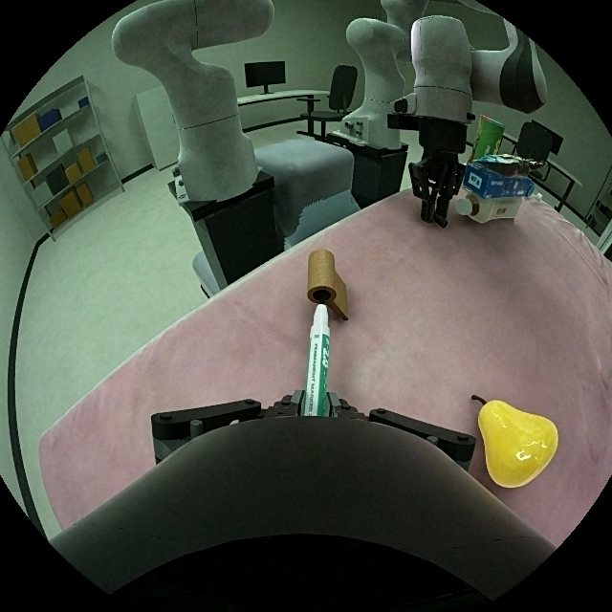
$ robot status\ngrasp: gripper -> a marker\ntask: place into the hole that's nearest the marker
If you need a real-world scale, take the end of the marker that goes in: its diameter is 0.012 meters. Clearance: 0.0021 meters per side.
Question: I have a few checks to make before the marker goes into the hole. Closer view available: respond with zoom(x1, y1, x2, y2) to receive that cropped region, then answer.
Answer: zoom(270, 260, 370, 360)
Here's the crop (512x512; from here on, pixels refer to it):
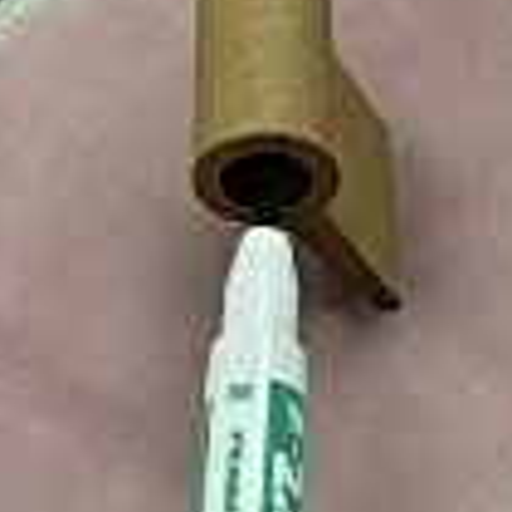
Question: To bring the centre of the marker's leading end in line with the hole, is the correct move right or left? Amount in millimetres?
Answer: 0.2 mm left
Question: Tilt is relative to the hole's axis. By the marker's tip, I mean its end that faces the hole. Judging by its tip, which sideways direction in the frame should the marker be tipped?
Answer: Left
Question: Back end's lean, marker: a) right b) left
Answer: b
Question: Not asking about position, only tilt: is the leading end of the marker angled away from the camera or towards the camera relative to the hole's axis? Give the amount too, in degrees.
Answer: 0°
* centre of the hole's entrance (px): (266, 182)
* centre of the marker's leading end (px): (267, 198)
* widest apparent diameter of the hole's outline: 92 px
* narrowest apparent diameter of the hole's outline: 57 px
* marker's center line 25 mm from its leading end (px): (260, 321)
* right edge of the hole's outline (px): (312, 181)
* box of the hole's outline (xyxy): [220, 152, 312, 210]
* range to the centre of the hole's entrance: 21.4 cm
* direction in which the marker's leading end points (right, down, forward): [0.09, -0.81, 0.58]
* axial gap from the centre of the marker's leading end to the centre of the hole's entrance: 2.3 mm
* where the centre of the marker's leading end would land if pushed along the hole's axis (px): (267, 187)
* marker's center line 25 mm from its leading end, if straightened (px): (268, 321)
